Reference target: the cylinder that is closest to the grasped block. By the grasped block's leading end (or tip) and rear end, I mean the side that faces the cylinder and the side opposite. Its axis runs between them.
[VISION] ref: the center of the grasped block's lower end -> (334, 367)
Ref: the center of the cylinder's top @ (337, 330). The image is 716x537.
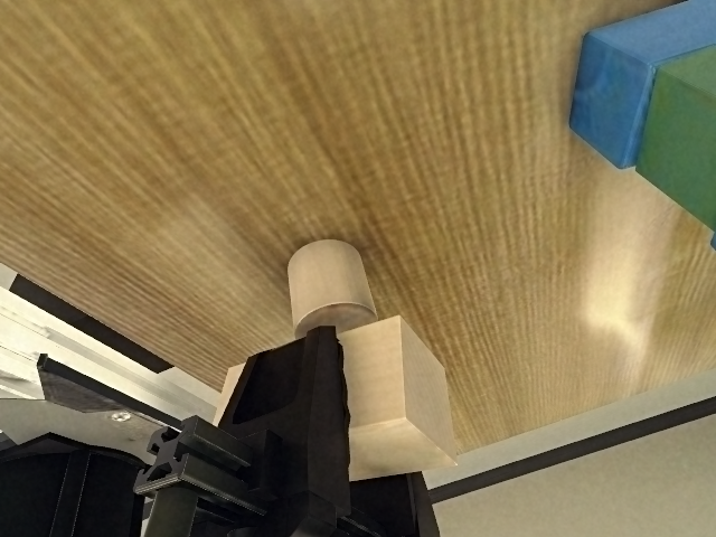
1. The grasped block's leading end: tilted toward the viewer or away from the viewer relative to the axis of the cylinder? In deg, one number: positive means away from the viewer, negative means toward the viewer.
2
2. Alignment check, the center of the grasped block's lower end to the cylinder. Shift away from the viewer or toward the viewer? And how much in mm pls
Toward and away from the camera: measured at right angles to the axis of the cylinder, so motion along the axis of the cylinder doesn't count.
0.8 mm away
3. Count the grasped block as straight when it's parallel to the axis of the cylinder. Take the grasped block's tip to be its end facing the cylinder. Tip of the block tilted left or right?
Right
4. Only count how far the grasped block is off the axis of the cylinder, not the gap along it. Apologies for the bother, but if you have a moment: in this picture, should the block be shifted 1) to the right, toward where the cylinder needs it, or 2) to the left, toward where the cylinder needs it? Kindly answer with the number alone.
1
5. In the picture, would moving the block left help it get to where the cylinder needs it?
No
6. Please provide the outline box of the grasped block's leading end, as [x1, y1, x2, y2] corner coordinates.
[228, 312, 444, 406]
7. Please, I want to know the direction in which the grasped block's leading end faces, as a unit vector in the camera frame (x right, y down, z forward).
[0.05, -0.71, 0.71]
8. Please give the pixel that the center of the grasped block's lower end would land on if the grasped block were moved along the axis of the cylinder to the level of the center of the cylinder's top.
(327, 331)
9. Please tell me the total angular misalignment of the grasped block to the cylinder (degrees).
14
